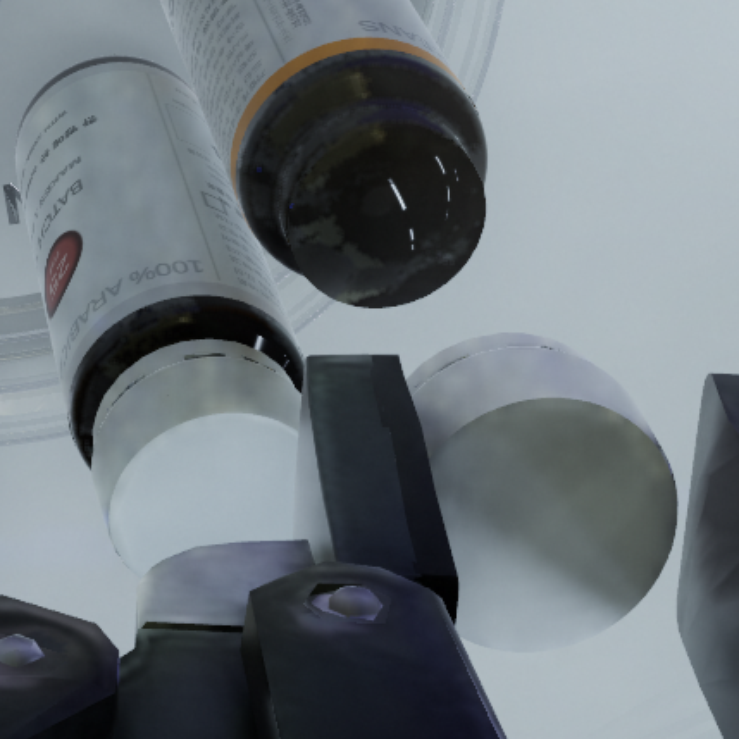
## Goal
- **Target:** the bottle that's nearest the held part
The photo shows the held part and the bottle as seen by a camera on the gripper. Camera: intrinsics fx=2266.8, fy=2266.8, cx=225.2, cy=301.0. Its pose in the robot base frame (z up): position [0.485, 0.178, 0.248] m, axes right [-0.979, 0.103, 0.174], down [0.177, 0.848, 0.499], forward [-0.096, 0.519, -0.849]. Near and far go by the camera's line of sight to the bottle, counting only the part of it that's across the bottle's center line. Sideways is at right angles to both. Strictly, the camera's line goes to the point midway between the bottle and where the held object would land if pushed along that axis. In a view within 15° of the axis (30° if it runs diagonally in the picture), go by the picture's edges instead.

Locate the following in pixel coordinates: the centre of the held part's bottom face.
(499, 452)
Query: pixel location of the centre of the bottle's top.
(388, 221)
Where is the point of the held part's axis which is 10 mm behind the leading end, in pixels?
(529, 508)
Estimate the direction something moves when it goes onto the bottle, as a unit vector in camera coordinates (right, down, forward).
[-0.17, -0.50, 0.85]
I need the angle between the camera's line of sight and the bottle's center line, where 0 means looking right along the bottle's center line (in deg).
31.6 deg
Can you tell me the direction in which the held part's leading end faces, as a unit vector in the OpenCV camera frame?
[-0.11, -0.35, 0.93]
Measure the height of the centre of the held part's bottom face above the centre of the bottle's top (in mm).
32.4 mm
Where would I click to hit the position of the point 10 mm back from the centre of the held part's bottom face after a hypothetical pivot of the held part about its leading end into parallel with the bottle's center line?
(535, 526)
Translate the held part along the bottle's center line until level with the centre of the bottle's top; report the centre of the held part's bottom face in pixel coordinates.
(401, 255)
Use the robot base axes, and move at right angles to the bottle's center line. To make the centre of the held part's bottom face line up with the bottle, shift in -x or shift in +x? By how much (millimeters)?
+x, 0.9 mm
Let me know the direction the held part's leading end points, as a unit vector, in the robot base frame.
[-0.04, 0.17, -0.98]
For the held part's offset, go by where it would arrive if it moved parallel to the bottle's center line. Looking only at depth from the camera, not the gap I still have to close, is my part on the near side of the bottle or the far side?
It's on the far side.
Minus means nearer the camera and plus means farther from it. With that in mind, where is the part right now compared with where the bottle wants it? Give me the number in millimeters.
+3.9 mm
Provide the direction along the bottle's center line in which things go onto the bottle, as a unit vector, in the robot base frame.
[0.00, 0.00, -1.00]
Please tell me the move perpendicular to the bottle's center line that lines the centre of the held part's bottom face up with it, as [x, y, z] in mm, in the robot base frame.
[0.9, -3.8, 0.0]
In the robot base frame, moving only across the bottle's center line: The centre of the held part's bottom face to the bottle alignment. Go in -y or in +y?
-y
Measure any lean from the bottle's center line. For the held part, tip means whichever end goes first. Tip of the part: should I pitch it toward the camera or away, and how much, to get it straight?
Toward, 10.1°
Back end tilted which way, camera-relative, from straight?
Toward the camera.
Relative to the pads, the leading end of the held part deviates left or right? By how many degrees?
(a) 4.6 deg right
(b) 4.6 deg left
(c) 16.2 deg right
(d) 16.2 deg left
b
